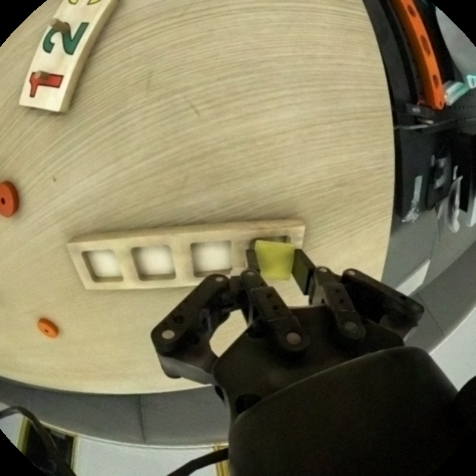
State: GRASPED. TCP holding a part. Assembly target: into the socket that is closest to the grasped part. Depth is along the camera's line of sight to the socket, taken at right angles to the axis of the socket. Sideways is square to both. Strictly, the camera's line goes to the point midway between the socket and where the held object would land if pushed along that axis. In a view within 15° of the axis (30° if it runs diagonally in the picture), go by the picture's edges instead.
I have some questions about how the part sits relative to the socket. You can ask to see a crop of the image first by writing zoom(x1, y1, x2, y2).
zoom(230, 200, 330, 300)
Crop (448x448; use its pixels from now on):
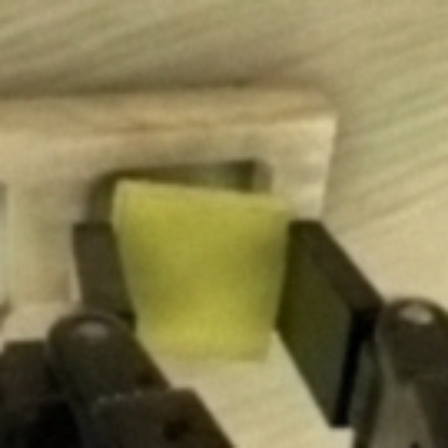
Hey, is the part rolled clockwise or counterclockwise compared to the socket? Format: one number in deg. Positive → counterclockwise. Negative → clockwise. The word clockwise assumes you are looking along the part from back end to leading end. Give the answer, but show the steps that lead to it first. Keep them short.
Across its leading end, its midline runs from x=104, y=255 to x=266, y=270
Matched to the socket, that would run from x=103, y=267 to x=268, y=258
So it's rolled about 8° clockwise
So: -8
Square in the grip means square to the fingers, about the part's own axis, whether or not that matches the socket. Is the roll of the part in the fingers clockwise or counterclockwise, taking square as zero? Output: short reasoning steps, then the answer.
Across its leading end, its midline runs from x=104, y=255 to x=266, y=270
Square in the fingers, that would run from x=103, y=265 to x=268, y=260
So it's rolled about 7° clockwise
So: Clockwise
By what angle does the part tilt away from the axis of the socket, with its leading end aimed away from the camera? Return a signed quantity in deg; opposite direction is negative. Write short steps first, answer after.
Leading end at x=187, y=263
10 mm back along its center line: x=198, y=281
If it were straight, that would be at x=203, y=294
The difference has a component of 12.6 px towards the camera
At about 4.23 px/mm, that's 12.6 / 4.23 = 3.0 mm
Its back end leans asin(3.0 / 10) = 17° that way, so its leading end points away from the camera
So: 17
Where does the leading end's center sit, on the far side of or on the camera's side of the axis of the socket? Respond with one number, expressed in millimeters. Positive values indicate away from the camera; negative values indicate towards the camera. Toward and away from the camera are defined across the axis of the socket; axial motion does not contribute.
-2.3
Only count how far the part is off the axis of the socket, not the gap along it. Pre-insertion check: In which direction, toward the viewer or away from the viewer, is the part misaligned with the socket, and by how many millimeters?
Toward the viewer, 2.3 mm
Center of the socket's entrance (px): x=181, y=245
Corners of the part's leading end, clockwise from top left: x=116, y=177, x=281, y=195, x=252, y=341, x=93, y=329
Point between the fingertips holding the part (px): x=192, y=267
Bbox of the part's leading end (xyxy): [93, 177, 281, 341]
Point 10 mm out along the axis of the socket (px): x=196, y=274
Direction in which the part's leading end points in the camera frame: [-0.05, -0.22, 0.97]
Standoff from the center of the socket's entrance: 8.6 mm
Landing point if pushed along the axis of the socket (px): x=174, y=238
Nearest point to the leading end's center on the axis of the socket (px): x=194, y=270
